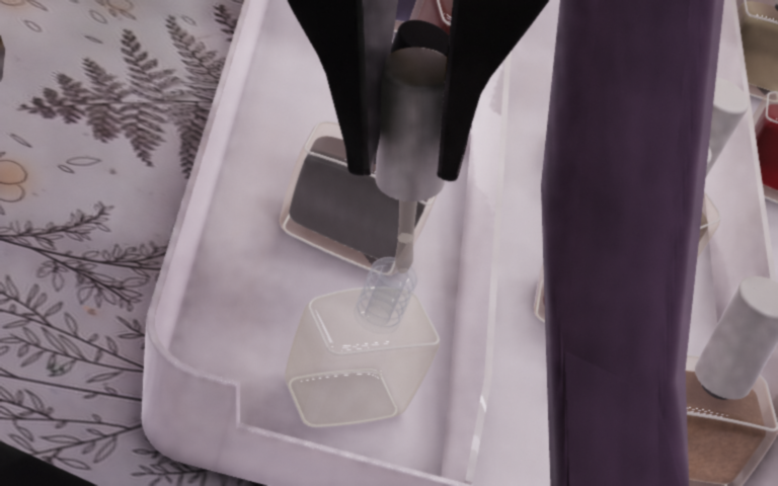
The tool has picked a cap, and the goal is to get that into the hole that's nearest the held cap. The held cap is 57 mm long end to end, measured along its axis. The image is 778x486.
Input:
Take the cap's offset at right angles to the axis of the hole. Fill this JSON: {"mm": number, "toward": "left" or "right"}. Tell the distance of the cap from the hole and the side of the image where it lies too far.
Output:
{"mm": 1.6, "toward": "right"}
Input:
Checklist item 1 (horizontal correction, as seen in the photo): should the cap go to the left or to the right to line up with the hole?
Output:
Left
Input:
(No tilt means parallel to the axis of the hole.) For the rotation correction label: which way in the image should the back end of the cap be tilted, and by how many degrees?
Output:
Right, 13.7°
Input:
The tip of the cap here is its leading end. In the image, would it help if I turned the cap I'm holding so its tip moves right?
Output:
No
